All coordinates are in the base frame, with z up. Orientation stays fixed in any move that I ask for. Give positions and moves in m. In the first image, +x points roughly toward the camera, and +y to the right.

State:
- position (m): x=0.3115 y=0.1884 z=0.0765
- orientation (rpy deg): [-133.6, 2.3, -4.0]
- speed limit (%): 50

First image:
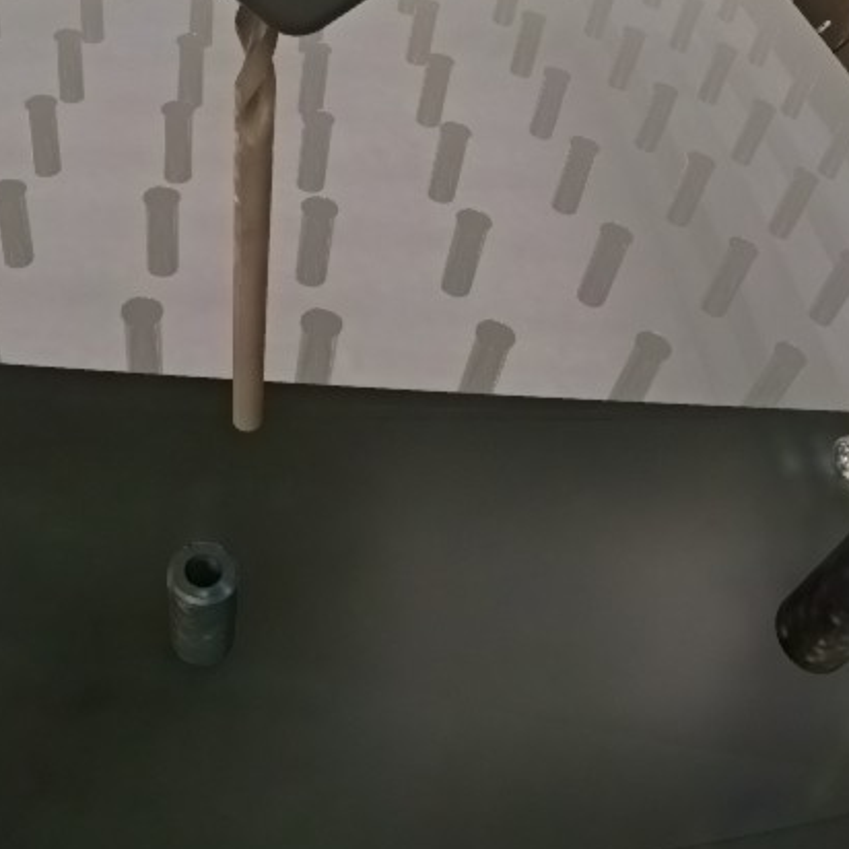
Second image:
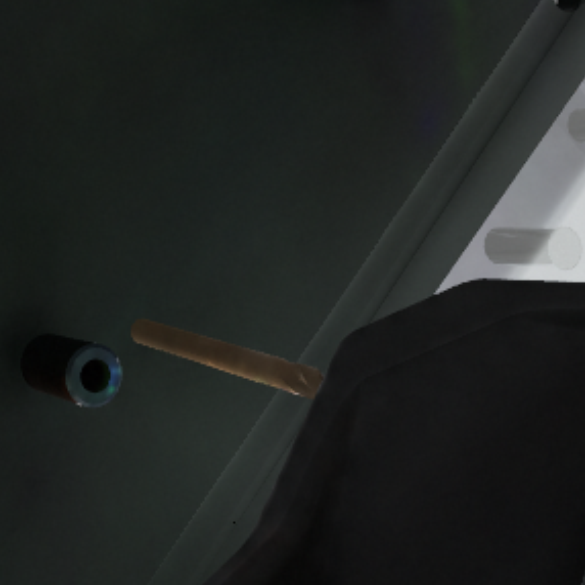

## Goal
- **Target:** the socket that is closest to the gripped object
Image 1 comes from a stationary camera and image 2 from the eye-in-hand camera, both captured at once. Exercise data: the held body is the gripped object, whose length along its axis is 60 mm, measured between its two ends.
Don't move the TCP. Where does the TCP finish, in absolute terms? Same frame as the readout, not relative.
x=0.3115 y=0.1884 z=0.0765

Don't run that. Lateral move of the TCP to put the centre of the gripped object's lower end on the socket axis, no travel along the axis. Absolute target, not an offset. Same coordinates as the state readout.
x=0.3169 y=0.1858 z=0.0765
